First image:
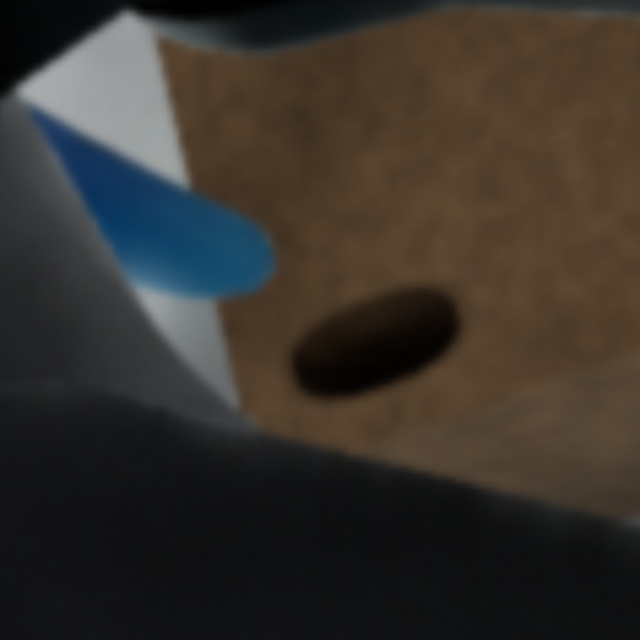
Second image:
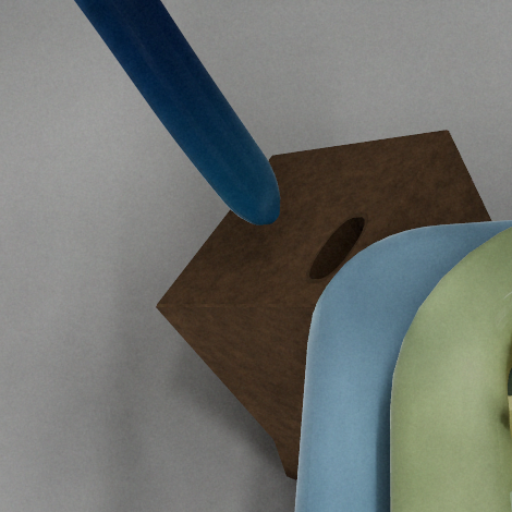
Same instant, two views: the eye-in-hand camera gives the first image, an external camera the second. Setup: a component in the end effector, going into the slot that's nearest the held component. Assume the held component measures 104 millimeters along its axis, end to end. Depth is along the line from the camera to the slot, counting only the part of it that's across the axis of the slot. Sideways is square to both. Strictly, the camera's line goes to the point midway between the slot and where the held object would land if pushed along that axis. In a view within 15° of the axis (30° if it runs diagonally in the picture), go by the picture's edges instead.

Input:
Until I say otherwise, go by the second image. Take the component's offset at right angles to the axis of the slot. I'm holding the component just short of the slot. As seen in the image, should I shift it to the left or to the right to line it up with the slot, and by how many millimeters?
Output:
To the right, 6 mm
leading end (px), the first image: (249, 280)
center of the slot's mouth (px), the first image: (373, 343)
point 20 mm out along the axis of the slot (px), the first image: (254, 284)
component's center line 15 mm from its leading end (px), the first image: (151, 232)
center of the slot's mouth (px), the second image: (337, 247)
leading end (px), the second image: (273, 218)
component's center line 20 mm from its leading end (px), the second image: (203, 119)
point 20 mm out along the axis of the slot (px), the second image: (277, 155)
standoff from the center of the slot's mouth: 11 mm
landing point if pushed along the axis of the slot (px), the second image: (306, 266)
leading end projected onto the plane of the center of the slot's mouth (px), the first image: (314, 312)
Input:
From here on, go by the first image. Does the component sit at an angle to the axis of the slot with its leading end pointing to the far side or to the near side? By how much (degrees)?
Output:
0°
